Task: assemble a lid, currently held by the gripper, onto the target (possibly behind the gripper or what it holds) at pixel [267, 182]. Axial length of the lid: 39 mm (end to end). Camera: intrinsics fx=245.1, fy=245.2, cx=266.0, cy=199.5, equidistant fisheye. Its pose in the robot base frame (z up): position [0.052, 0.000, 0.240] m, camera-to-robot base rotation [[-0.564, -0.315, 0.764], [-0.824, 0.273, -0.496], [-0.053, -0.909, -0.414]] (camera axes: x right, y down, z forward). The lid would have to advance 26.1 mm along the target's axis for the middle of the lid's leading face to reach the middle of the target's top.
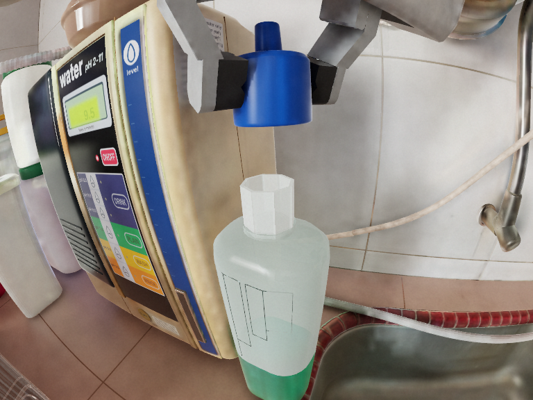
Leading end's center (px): (273,122)
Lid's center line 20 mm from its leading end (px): (269,69)
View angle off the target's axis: 70°
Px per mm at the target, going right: 2.3
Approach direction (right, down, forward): [0.05, 0.91, 0.41]
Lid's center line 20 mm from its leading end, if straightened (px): (270,69)
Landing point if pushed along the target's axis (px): (276,187)
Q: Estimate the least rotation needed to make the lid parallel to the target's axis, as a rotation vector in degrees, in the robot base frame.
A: [0, -1, 0]
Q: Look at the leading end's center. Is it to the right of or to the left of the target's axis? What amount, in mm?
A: Right, 3.4 mm
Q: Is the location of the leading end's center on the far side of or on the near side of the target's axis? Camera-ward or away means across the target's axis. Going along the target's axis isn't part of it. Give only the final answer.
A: Near side
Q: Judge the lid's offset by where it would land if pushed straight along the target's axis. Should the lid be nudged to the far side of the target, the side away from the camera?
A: Yes
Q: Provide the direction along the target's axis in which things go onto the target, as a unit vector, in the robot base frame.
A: [0.00, 0.00, -1.00]
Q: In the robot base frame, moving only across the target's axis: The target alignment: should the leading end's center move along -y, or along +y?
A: -y
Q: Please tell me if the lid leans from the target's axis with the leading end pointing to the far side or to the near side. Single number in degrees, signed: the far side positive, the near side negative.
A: -1
